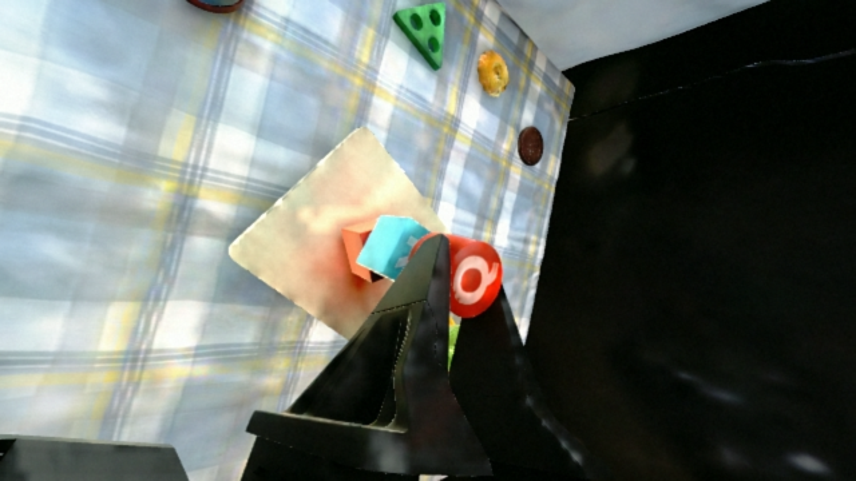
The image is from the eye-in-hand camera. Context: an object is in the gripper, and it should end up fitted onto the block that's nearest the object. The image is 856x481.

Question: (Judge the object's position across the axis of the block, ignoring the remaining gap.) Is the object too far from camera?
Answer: Yes
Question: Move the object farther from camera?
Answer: No
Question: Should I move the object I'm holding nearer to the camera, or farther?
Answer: I should move it nearer.
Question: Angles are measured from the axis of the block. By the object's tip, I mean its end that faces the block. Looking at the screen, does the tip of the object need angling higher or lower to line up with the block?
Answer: Lower
